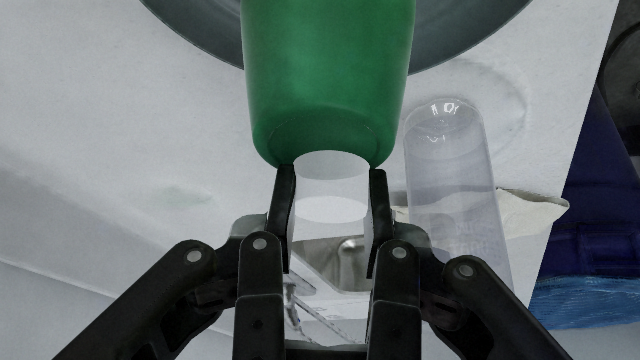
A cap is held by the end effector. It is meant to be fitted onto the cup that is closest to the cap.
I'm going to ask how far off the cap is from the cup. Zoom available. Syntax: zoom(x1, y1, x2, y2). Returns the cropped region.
zoom(170, 60, 440, 330)
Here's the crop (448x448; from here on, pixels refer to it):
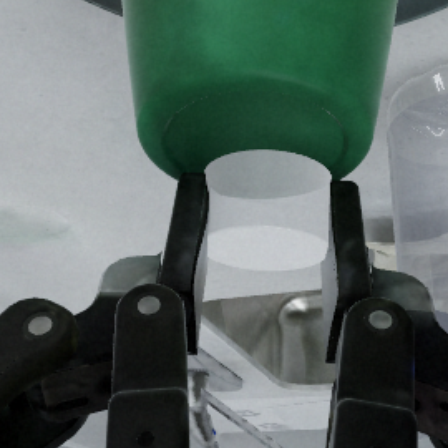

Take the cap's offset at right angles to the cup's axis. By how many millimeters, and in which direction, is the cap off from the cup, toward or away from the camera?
12.3 mm away from the camera

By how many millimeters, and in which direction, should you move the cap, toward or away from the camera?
12.3 mm toward the camera

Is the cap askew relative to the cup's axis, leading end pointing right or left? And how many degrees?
right, 1 degree

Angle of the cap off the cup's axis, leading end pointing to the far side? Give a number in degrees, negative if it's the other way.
-5

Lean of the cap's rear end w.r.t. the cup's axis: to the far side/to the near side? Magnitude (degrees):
far side, 5 degrees

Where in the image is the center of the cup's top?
[254, 143]

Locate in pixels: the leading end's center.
[267, 178]

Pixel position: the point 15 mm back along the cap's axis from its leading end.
[264, 239]

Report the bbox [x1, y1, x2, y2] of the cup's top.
[135, 69, 374, 199]

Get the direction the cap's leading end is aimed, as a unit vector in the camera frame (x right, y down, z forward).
[0.05, -0.92, 0.39]

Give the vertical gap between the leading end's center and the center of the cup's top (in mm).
1.7 mm

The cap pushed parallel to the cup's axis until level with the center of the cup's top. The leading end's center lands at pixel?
[267, 172]
